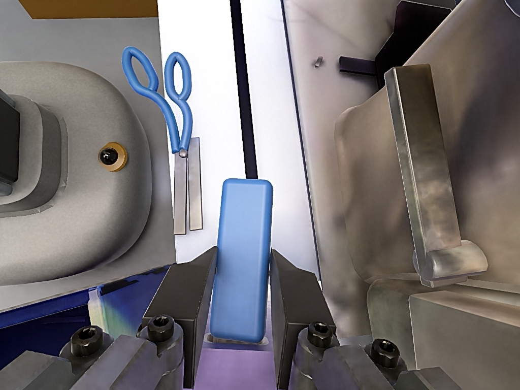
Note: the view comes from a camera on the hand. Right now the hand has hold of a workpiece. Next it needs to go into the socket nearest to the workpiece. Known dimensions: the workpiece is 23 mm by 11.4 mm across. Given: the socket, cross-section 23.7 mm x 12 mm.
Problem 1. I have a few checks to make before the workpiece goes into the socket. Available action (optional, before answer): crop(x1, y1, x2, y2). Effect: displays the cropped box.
crop(110, 80, 400, 370)
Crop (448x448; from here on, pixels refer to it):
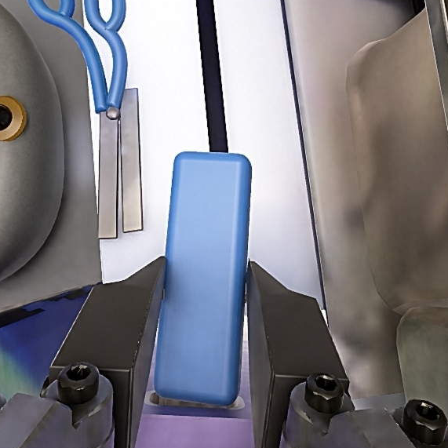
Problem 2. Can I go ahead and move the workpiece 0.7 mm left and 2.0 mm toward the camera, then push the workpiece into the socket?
No. That move goes the wrong way. Turn the workpiece 14 deg counterclockwise, as seen from its rear end. Shift the workpiece 0.7 mm left and 2.0 mm away from the camera. Then slide it straight in.
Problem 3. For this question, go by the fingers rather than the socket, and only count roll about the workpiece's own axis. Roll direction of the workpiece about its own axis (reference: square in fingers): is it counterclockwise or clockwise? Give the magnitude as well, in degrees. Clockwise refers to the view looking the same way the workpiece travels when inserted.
Clockwise, 13 deg
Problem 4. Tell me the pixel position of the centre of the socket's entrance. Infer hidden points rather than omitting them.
(193, 399)
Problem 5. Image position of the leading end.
(196, 400)
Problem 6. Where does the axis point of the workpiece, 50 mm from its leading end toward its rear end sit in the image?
(210, 214)
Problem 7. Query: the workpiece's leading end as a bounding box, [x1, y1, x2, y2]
[156, 392, 236, 409]
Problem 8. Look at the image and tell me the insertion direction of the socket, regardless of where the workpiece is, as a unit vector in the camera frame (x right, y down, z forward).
[-0.08, 0.98, -0.18]
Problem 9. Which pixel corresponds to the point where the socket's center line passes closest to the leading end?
(194, 398)
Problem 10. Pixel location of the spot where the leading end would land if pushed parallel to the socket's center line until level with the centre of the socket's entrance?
(196, 401)
